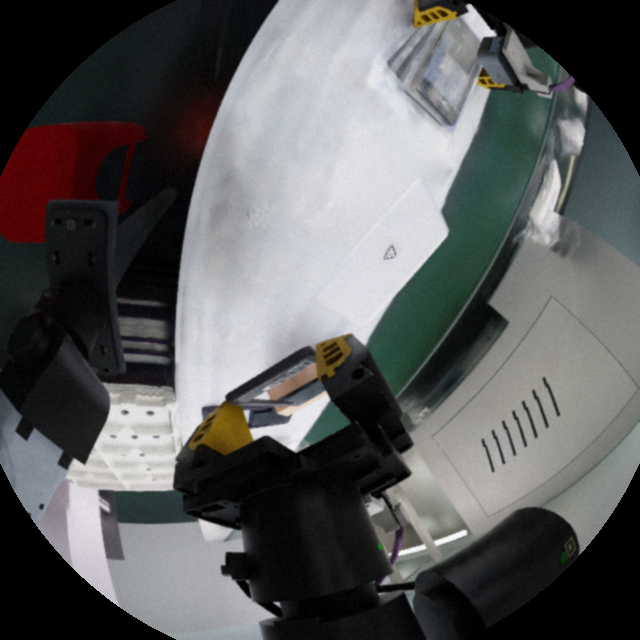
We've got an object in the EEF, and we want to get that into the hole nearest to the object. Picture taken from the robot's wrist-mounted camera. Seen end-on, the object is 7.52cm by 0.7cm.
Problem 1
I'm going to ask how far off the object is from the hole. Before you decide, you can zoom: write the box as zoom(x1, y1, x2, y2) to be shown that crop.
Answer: zoom(240, 290, 410, 460)
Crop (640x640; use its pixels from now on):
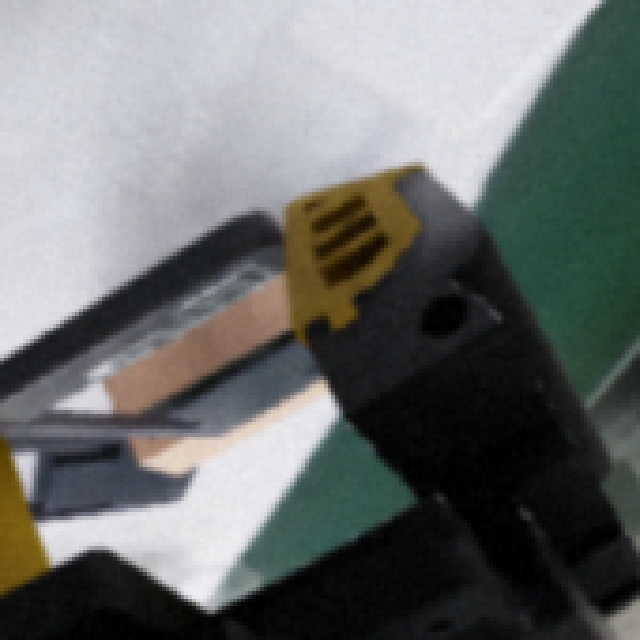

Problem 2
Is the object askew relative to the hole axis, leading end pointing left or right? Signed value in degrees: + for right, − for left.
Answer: 2.7

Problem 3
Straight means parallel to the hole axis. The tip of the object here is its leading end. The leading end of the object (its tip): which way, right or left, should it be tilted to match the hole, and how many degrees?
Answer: Left, 2.7°

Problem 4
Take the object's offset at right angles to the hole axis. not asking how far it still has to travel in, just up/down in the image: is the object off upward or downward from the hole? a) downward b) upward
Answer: a

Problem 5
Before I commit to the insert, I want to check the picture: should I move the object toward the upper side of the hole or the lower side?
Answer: Move it toward the upper side in the picture.

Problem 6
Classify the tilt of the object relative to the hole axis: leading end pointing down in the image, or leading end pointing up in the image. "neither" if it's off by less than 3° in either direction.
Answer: up

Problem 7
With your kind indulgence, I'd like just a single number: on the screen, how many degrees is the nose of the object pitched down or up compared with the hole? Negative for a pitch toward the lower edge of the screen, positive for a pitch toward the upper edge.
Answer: +7.7°
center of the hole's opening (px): (252, 367)
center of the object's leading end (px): (308, 377)
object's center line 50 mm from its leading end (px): (266, 368)
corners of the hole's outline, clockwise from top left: (153, 407), (341, 301), (354, 324), (164, 431)
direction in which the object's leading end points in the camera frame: [0.25, 0.33, 0.91]

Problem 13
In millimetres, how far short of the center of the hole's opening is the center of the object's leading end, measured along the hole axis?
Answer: Unclear from this far: probably 0 to 34 mm. A closer look would help.
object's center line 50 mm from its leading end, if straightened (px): (274, 345)
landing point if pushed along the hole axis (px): (311, 380)
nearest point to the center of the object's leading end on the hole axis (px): (248, 364)
